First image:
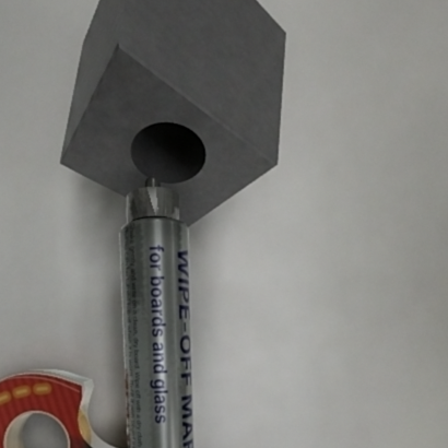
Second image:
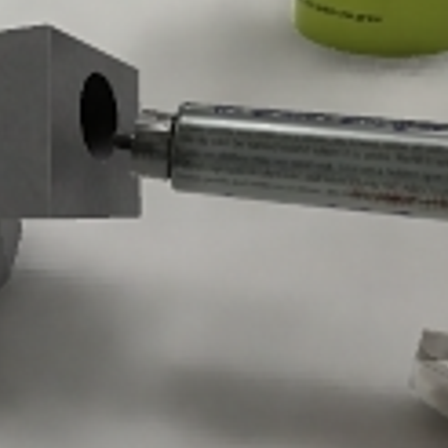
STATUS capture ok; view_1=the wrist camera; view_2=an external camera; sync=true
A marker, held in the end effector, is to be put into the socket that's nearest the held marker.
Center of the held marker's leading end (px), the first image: [152, 176]
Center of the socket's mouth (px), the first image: [167, 156]
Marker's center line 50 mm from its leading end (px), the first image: [158, 364]
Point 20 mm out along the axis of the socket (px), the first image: [158, 227]
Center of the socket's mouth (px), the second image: [100, 117]
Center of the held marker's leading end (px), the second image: [111, 138]
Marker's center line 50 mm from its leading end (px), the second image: [364, 162]
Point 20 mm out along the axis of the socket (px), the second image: [190, 110]
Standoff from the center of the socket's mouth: 3 mm
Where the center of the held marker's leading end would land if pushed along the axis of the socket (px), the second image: [98, 139]
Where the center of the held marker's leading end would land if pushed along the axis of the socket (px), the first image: [153, 165]

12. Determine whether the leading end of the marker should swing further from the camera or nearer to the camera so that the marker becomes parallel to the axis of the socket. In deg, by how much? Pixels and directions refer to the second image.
Further, 14°

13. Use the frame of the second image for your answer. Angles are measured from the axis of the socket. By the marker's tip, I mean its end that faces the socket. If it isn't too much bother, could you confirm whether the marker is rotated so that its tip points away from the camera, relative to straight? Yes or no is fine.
No

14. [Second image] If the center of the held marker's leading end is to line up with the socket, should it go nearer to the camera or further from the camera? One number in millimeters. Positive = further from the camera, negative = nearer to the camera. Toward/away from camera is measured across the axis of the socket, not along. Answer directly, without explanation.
2

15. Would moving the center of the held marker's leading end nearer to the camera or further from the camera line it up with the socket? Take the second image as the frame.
Further

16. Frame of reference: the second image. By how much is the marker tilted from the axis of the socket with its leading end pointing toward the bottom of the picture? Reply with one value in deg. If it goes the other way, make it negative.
-9

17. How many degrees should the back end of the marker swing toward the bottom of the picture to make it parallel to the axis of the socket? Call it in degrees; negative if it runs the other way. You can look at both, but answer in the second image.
-9

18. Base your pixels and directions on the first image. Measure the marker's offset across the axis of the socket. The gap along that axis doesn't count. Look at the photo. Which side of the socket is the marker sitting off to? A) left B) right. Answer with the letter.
A

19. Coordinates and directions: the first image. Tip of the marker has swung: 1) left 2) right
1
